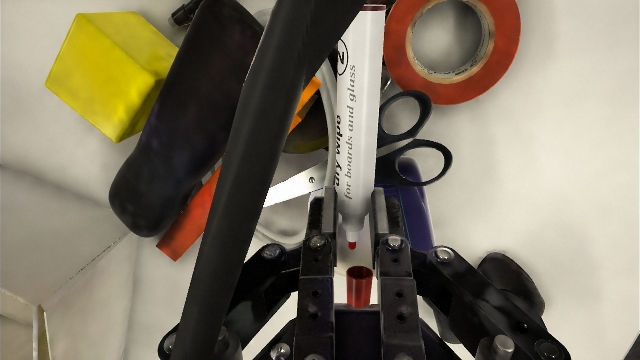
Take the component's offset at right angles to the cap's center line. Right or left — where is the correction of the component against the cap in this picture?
Right
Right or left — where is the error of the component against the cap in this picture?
Left
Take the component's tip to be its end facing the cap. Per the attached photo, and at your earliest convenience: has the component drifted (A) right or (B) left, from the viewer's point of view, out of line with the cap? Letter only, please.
B
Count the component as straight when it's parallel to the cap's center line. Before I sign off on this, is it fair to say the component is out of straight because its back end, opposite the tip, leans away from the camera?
No
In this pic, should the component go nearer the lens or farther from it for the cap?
Farther
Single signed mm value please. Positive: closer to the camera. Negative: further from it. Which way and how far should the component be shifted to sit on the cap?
-4
